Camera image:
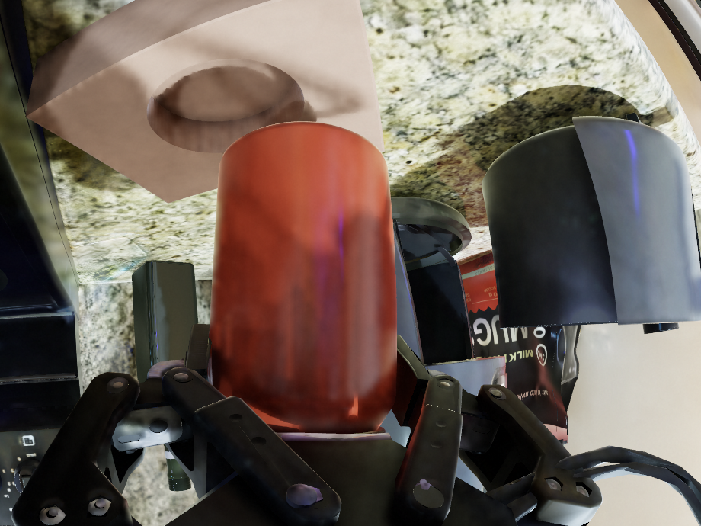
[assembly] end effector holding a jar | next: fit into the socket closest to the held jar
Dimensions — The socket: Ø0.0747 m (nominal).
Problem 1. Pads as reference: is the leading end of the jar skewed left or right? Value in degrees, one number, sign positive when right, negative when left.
0
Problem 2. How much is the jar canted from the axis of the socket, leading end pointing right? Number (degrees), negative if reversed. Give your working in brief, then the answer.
Leading end at (303, 165)
50 mm back along its center line: (304, 275)
If it were straight, that would be at (320, 275)
The difference has a component of 16.6 px left
At about 2.51 px/mm, that's 16.6 / 2.51 = 6.6 mm
Its rear end leans asin(6.6 / 50) = 8° that way, so its leading end points right
Final answer: 8
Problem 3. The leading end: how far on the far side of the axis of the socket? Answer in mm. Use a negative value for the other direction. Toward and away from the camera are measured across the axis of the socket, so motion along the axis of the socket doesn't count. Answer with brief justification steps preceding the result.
Leading end at (303, 165), socket at (226, 112)
Gap along the axis ≈ 36.7 mm
Pushed straight in, it lands at (290, 101)
Its miss has a component of 2.3 px toward the camera
Scale that way ≈ 1.25 px/mm
Offset = 2.3 / 1.25 = 1.8 mm
Final answer: -1.8
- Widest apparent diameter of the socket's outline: 158 px
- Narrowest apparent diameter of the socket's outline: 93 px
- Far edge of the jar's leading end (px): (302, 199)
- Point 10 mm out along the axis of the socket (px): (227, 128)
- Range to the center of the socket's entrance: 20.2 cm
